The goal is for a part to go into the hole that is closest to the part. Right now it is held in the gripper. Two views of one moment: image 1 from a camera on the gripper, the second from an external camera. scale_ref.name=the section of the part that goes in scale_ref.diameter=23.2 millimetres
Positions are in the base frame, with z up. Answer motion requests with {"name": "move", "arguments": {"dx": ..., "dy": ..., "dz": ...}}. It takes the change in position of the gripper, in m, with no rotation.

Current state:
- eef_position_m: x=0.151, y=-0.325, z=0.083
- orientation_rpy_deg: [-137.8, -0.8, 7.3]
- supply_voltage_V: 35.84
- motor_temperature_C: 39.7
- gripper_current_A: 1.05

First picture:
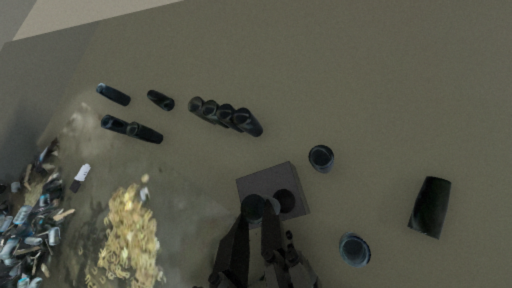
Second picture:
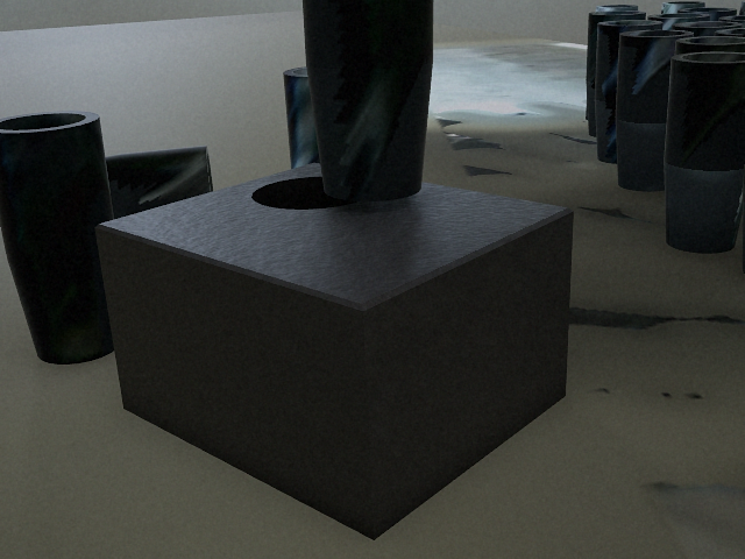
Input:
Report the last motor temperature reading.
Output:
39.7 C

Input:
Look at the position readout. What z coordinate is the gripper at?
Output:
0.083 m
